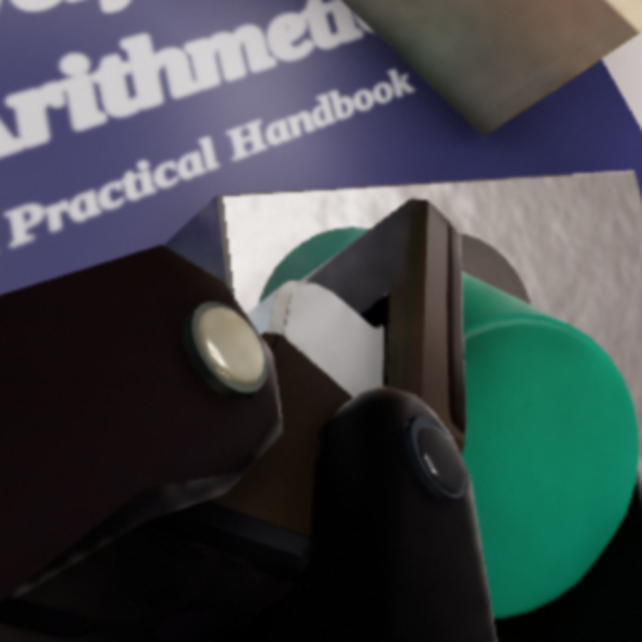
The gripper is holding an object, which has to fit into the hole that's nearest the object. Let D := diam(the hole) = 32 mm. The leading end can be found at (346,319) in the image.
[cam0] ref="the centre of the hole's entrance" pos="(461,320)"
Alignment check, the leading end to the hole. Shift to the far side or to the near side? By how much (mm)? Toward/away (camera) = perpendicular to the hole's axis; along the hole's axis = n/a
24.9 mm to the far side

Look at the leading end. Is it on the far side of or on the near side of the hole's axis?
Near side

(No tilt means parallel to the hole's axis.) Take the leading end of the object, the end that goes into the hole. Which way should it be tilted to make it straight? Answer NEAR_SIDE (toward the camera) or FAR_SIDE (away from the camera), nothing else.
NEAR_SIDE

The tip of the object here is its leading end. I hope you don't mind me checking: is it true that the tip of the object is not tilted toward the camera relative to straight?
Yes

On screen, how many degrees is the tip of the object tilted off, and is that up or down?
19.3°, up

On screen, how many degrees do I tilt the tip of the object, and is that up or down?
19.3°, down

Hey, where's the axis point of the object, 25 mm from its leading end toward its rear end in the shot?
(396,364)

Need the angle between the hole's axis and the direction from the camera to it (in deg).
32.1

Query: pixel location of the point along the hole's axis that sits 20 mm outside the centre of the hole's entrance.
(523,300)

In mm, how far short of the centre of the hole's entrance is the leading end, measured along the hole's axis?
7.0 mm

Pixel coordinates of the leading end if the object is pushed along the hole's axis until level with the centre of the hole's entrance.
(329,325)

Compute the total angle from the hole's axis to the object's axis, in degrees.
23.8
